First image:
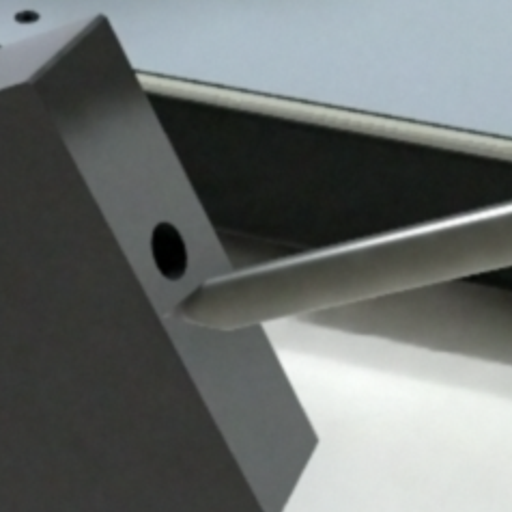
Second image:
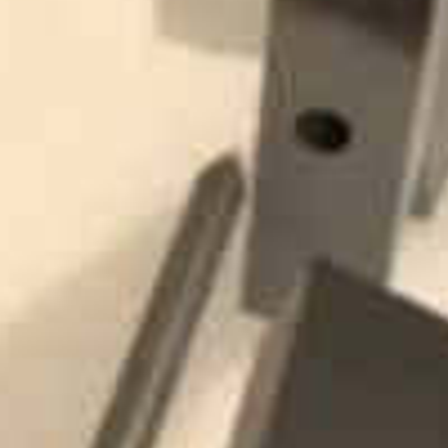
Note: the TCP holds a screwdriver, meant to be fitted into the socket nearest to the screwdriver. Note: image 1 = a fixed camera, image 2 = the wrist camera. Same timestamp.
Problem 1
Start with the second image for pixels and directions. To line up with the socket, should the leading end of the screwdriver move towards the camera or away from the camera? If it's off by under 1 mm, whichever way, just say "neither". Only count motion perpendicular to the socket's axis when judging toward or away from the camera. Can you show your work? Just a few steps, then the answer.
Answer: The second image: leading end at (236, 144), socket at (322, 131)
The first image: leading end at (163, 316), socket at (169, 251)
Let g be the gap along the axis, d the offset away from the second image's camera, and s the offset to the right in the second image
s ≈ -8.3 mm
In the second image it looks 4.2 mm out along the axis: 0.69 g + 0.73 d + 0.02 s = 4.2
In the first image it looks 6.1 mm across the axis (down is positive): 0.97 d - 0.25 s = 6.1
Solving: g = 1.9 mm, d = 4.1 mm
Answer: towards

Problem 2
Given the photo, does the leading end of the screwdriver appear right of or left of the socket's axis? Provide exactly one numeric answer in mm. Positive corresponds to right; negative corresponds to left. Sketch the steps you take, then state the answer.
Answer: Leading end at (236, 144), socket at (322, 131)
Gap along the axis ≈ 2.0 mm
Pushed straight in, it lands at (240, 132)
Its miss has a component of 76.8 px left
Scale that way ≈ 9.2 px/mm
Offset = 76.8 / 9.2 = 8.3 mm
Answer: -8.3

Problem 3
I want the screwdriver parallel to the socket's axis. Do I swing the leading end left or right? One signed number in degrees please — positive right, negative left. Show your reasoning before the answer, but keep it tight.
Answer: Leading end at (236, 144)
30 mm back along its center line: (161, 341)
If it were straight, that would be at (163, 346)
The difference has a component of 3.4 px left
At about 10.24 px/mm, that's 3.4 / 10.24 = 0.3 mm
Its tail end leans asin(0.3 / 30) = 1° that way, so its leading end points right
Answer: -1

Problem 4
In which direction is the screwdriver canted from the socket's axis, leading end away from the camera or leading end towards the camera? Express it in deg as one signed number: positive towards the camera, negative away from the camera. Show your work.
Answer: If it were straight, the screwdriver would be seen about 45° from end-on
It's seen about 43° from end-on
Its tail end leans 45 - 43 = 2° towards the camera, so its leading end points away from the camera
Answer: -2
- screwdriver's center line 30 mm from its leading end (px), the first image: (428, 253)
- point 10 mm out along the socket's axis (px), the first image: (250, 232)
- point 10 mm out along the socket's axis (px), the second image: (302, 194)
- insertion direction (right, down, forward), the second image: [0.31, -0.64, 0.70]
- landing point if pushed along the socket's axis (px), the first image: (147, 319)

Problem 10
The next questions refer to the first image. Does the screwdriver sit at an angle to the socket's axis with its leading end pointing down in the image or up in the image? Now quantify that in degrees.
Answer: down, 1°

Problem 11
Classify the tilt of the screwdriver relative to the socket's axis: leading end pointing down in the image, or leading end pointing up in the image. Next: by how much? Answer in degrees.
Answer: down, 1°
